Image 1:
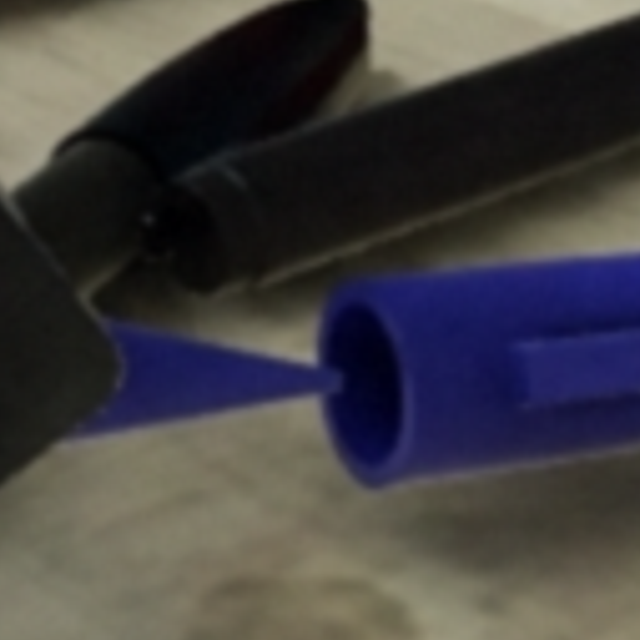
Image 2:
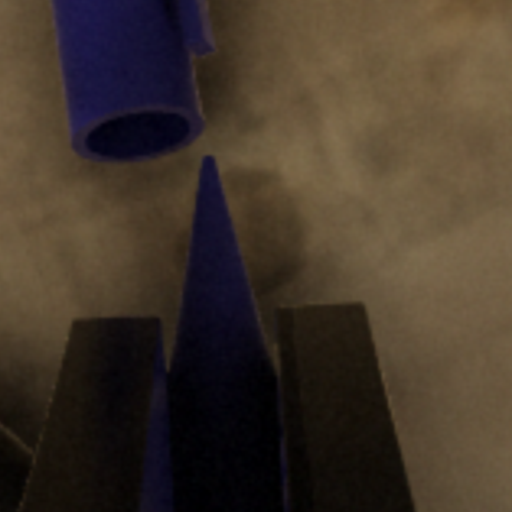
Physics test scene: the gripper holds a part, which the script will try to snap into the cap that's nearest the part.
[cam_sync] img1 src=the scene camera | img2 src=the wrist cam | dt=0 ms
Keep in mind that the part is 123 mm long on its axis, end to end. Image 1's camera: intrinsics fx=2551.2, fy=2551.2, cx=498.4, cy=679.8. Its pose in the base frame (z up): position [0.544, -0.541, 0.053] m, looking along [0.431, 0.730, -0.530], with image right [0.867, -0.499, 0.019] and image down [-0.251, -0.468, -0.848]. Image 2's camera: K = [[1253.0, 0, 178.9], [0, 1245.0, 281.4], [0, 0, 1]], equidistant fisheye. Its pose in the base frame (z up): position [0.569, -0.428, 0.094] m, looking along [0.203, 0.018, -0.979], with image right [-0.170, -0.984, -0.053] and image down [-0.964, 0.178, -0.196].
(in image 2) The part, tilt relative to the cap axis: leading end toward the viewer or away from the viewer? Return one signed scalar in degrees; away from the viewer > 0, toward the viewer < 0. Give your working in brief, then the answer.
If it were straight, the part would be seen about 67° from end-on
It's seen about 63° from end-on
Its tail end leans 67 - 63 = 4° toward the viewer, so its leading end points away from the viewer
=> 4
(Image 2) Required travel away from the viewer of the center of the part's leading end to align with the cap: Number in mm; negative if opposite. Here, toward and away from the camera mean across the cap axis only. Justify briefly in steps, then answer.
Image 2: leading end at [208, 157], cap at [138, 135]
Image 1: leading end at [341, 381], cap at [363, 385]
Let g be the gap along the axis, d the offset away from image 2's camera, and s the offset to the right in image 2
s ≈ 5.6 mm
In image 2 it looks 2.8 mm out along the axis: 0.91 g + 0.41 d - 0.01 s = 2.8
In image 1 it looks -0.4 mm across the axis (down is positive): 0.9 d + 0.44 s = -0.4
Solving: g = 4.6 mm, d = -3.2 mm
=> 3.2
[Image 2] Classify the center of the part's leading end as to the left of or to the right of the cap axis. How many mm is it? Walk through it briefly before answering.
Leading end at [208, 157], cap at [138, 135]
Gap along the axis ≈ 4.5 mm
Pushed straight in, it lands at [199, 109]
Its miss has a component of 64.8 px to the right
Scale that way ≈ 11.61 px/mm
Offset = 64.8 / 11.61 = 5.6 mm
=> 5.6 mm right
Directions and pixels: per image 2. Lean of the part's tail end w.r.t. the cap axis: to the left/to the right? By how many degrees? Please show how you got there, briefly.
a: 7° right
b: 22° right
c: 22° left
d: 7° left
Leading end at [208, 157]
20 mm back along its center line: [221, 385]
If it were straight, that would be at [251, 386]
The difference has a component of 29.8 px to the left
At about 12.78 px/mm, that's 29.8 / 12.78 = 2.3 mm
Its tail end leans asin(2.3 / 20) = 7° that way, so its leading end points to the right
=> d
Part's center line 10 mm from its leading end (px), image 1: [160, 379]
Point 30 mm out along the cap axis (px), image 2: [195, 471]
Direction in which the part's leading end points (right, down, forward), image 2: [-0.04, -0.93, 0.37]
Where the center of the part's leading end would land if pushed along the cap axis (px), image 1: [415, 372]
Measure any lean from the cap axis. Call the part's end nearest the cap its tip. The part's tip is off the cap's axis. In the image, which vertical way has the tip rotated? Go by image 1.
Down
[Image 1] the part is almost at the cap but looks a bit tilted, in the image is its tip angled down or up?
its tip is angled down.
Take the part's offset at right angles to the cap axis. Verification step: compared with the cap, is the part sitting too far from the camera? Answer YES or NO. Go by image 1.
NO
